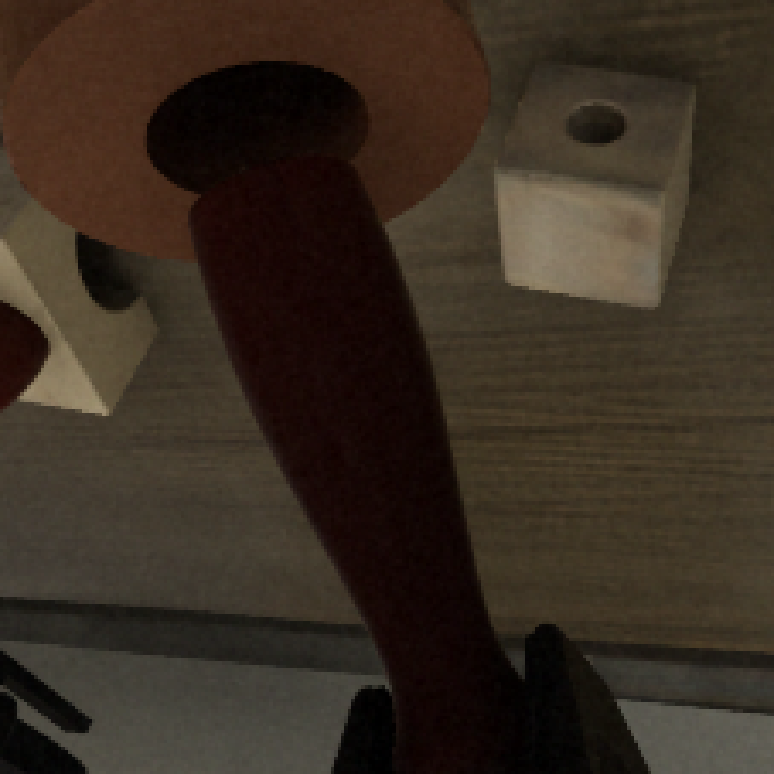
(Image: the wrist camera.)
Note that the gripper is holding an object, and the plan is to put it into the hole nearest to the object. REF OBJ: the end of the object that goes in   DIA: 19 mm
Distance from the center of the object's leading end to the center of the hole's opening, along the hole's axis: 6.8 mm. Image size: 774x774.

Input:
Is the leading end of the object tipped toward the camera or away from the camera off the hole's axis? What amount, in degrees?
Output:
toward, 13°

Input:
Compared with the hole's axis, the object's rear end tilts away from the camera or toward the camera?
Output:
away

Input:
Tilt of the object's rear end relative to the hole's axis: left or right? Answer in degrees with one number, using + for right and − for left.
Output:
8

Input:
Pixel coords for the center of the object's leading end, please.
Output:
(271, 192)

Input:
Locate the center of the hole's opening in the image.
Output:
(260, 135)

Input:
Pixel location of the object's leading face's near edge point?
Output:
(267, 157)

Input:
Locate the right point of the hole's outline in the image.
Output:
(370, 117)

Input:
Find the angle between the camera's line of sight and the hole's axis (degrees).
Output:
54°

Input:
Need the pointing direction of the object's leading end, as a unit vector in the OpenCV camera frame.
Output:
[-0.35, -0.93, 0.13]

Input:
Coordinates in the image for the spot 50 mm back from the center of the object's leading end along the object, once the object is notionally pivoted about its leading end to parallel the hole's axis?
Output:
(370, 672)

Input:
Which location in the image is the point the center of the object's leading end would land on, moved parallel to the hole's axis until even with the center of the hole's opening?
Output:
(260, 137)

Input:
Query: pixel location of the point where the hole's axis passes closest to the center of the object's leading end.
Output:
(271, 190)
